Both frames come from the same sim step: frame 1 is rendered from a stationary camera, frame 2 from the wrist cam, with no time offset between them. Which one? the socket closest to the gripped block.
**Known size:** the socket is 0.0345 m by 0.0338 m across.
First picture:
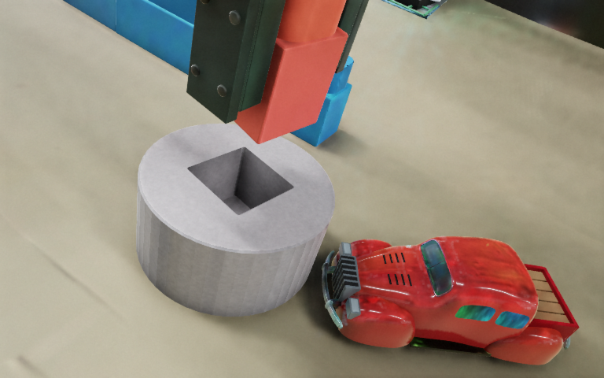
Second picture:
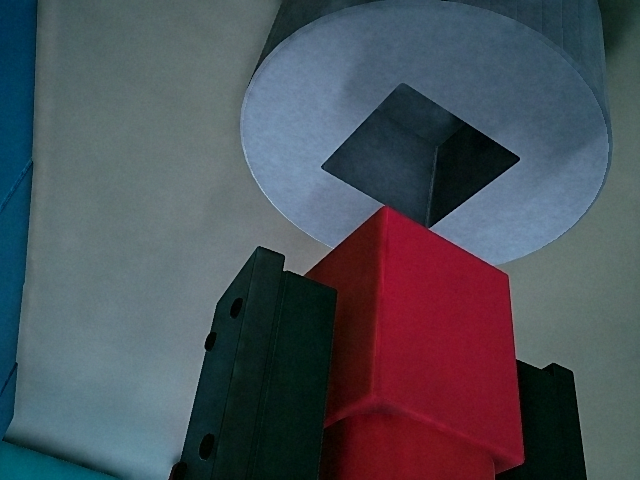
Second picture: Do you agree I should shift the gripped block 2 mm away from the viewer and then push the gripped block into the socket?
No. Swing the gripped block's back end 5 deg to the left and 3 deg away from the viewer, pivoting on its leading end. Twist it 2 deg anticlockwise, as seen from its back end. Then make that move, and guide it straight in.

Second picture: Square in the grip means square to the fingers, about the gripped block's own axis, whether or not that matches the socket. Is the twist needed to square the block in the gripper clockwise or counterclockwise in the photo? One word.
counterclockwise

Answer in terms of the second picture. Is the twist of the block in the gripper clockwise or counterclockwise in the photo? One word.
clockwise
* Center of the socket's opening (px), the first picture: [241, 177]
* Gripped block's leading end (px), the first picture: [262, 108]
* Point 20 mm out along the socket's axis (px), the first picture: [249, 141]
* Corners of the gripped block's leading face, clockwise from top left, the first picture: [206, 94], [266, 78], [317, 122], [257, 145]
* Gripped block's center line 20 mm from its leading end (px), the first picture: [274, 64]
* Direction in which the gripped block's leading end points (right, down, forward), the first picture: [-0.27, 0.68, 0.68]
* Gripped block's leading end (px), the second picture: [397, 280]
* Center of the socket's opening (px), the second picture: [416, 163]
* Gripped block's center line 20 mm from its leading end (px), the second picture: [393, 365]
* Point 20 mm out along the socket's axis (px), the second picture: [406, 227]
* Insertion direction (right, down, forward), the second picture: [0.19, -0.77, 0.61]
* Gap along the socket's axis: 36 mm
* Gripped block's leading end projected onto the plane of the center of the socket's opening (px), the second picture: [416, 155]
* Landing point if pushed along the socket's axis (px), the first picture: [247, 179]
